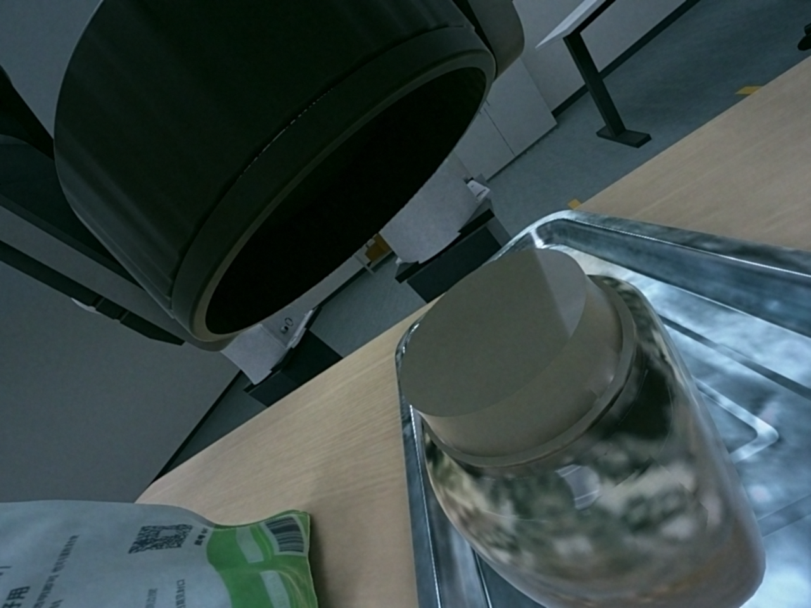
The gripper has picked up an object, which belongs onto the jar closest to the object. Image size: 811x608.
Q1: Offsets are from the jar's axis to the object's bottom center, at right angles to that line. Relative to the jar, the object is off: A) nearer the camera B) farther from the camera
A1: A

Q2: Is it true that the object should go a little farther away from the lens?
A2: Yes

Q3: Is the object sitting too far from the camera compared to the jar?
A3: No

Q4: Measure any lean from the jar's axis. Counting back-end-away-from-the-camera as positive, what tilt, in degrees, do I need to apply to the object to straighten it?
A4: -14 degrees
